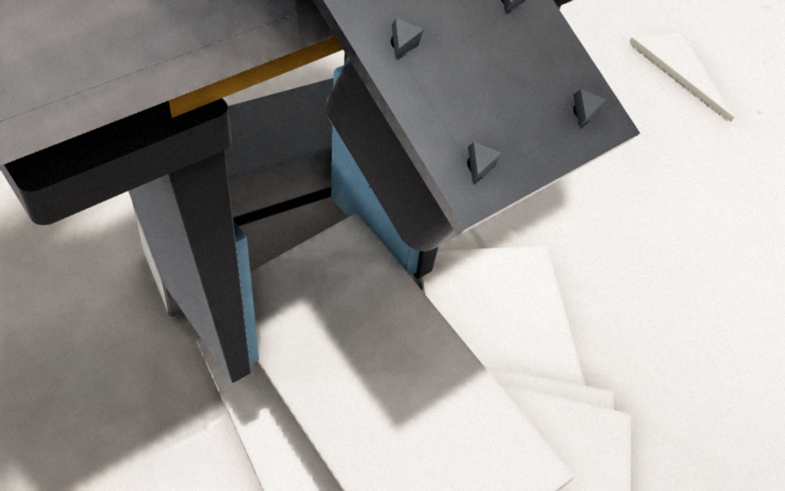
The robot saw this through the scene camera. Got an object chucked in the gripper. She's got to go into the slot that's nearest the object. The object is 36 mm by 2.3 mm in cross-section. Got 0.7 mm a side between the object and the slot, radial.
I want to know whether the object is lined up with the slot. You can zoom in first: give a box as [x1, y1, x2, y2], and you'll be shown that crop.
[110, 31, 570, 491]
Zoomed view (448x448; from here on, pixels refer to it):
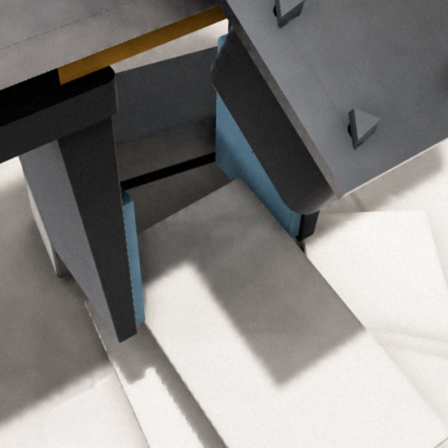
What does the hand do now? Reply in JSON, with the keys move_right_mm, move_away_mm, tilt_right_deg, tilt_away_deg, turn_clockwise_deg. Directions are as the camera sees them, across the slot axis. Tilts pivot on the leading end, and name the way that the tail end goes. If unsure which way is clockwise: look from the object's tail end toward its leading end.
{"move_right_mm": 1.3, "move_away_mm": 5.0, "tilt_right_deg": -8, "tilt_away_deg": -1, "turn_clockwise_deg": 6}
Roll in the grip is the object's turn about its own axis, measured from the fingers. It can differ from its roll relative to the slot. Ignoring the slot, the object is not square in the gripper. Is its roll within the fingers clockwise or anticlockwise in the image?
Anticlockwise
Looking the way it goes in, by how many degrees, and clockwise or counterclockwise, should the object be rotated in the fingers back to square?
It should be rotated 6.4° clockwise back to square.
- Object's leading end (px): x=173, y=217
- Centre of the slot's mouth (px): x=158, y=174
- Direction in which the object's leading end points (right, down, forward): [-0.57, -0.69, 0.44]
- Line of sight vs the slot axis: 55.1 degrees
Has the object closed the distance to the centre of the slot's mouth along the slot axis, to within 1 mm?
No
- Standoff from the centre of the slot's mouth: 1.55 cm
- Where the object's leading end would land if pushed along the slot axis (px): x=147, y=166
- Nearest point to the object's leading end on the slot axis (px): x=184, y=224
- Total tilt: 8.3 degrees
